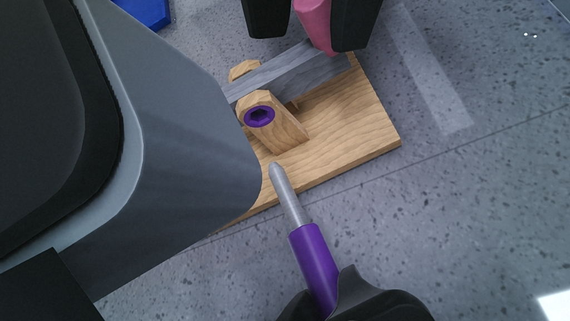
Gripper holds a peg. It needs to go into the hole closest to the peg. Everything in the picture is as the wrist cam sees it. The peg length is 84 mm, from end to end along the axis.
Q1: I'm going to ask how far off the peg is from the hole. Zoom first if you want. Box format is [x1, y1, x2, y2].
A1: [180, 60, 350, 230]
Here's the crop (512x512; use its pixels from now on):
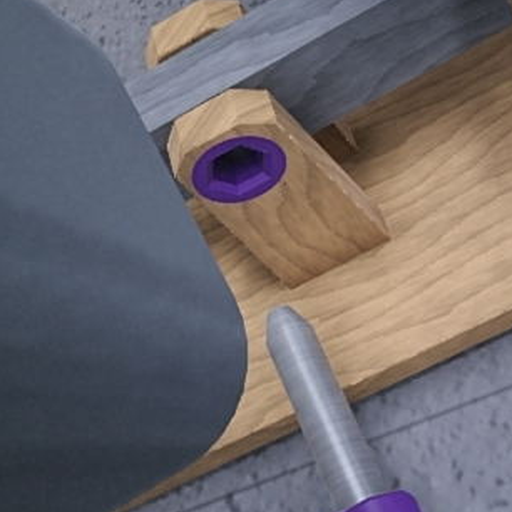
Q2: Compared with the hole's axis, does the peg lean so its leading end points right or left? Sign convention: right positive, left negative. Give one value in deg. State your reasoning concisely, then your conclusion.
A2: Leading end at [278, 311]
30 mm back along its center line: [351, 476]
If it were straight, that would be at [326, 477]
The difference has a component of 24.9 px right
At about 6.81 px/mm, that's 24.9 / 6.81 = 3.7 mm
Its back end leans asin(3.7 / 30) = 7° that way, so its leading end points left
Answer: -7
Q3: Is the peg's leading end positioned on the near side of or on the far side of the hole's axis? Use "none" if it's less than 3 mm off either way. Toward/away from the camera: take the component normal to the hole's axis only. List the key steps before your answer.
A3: Leading end at [278, 311], hole at [239, 169]
Gap along the axis ≈ 30.6 mm
Pushed straight in, it lands at [237, 170]
Its miss has a component of 0.3 px to the far side
Scale that way ≈ 3.76 px/mm
Offset = 0.3 / 3.76 = 0.1 mm
Answer: none
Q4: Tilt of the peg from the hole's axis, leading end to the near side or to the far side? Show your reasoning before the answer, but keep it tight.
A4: If it were straight, the peg would be seen about 57° from end-on
It's seen about 63° from end-on
Its back end leans 63 - 57 = 6° to the far side, so its leading end points to the near side
Answer: near side
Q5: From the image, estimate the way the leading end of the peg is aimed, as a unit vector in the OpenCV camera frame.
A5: [-0.38, -0.81, 0.46]
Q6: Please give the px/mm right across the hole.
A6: 5.7
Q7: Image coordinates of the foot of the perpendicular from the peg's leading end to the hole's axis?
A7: [280, 310]
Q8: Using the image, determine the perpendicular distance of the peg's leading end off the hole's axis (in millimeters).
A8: 0.3
